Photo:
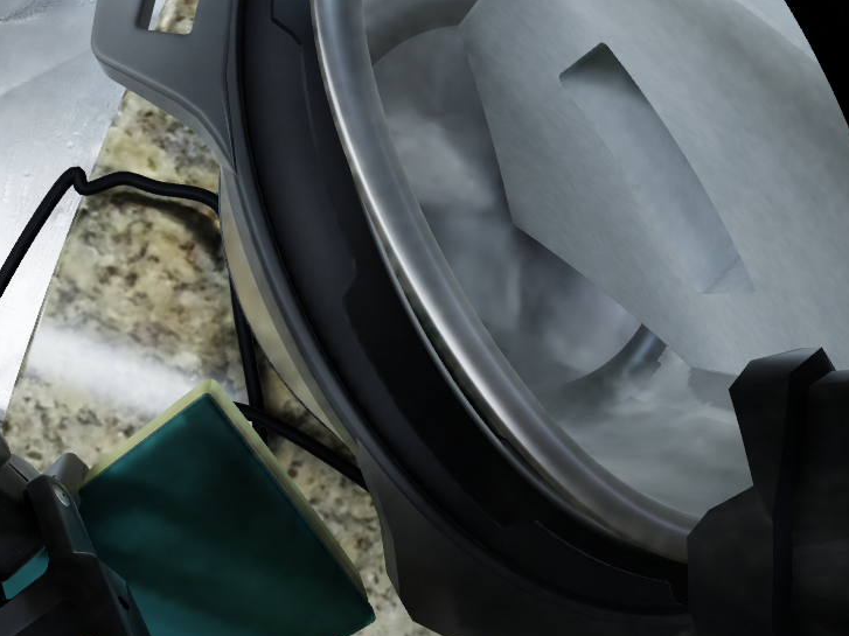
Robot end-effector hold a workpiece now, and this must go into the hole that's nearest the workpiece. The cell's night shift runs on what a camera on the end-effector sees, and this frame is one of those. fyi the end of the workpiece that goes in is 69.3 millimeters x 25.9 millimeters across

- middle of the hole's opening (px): [661, 176]
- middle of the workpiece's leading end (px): [298, 494]
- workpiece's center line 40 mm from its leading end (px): [168, 582]
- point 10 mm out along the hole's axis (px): [640, 196]
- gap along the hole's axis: 126.4 mm
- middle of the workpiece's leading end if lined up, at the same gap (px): [291, 490]
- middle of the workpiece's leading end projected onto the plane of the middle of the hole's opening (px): [653, 193]
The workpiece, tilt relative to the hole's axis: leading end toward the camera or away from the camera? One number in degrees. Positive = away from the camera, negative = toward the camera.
-4
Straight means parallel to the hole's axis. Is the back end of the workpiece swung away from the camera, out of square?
Yes
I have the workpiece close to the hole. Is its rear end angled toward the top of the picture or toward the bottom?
Top
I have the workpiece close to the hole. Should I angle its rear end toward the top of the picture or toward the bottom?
Bottom
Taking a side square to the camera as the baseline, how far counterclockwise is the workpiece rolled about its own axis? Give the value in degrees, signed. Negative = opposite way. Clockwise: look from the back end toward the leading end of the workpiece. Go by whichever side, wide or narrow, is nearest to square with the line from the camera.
-21
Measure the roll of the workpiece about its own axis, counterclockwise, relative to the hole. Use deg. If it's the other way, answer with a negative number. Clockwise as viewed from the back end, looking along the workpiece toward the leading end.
-5
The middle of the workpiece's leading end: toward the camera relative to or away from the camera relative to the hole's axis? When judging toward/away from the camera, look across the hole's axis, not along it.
away
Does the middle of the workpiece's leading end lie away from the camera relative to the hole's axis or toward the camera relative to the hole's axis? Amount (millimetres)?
away, 8.2 mm
